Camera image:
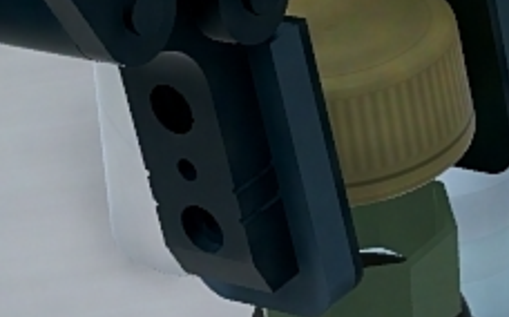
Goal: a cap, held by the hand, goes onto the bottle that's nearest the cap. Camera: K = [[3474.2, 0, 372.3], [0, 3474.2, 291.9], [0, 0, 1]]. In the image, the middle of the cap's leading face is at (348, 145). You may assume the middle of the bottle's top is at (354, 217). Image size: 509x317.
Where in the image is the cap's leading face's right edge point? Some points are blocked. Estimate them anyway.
(476, 128)
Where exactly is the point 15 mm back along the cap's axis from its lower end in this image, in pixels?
(331, 38)
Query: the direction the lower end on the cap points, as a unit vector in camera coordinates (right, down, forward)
[0.13, 0.84, 0.53]
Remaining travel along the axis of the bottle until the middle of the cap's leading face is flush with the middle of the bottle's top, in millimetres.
10.7 mm
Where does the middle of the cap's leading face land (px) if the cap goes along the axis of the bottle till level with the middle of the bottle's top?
(352, 216)
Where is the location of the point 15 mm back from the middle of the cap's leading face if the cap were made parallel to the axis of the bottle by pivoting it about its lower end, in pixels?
(341, 41)
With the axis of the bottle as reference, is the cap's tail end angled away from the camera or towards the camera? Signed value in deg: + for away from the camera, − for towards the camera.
4
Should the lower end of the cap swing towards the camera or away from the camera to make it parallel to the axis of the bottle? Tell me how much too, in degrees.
Away, 4°
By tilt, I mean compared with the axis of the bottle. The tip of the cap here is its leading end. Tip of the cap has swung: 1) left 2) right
2
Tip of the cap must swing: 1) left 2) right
1
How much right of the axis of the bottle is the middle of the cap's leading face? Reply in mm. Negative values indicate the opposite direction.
-0.3
